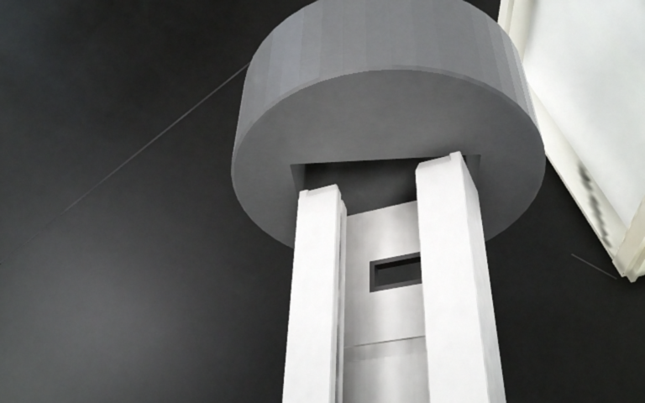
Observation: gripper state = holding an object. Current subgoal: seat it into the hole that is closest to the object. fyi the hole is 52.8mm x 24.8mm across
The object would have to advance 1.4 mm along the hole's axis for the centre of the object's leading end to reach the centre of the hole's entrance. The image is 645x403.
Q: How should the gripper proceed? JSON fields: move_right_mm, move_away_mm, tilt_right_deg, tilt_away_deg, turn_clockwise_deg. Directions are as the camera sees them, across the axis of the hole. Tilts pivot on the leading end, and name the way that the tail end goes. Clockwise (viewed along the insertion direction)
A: {"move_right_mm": -0.6, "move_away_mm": -0.1, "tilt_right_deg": 1, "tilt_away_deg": -2, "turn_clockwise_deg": 19}
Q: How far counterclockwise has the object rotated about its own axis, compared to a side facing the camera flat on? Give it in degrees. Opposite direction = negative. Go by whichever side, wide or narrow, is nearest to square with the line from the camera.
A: +19
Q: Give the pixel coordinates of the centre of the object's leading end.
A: (387, 191)
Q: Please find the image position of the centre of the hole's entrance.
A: (385, 187)
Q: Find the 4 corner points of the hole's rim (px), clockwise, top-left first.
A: (289, 164), (481, 154), (473, 208), (301, 216)
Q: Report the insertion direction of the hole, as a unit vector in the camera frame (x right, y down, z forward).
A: [0.03, -0.79, 0.61]
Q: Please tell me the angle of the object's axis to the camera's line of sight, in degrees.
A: 53
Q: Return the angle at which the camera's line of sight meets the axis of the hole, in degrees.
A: 51
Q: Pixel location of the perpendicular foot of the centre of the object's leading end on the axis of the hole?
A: (385, 191)
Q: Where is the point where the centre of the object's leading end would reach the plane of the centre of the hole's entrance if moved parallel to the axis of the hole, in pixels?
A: (387, 187)
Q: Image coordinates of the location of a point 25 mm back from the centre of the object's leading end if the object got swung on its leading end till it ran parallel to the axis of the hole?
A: (390, 264)
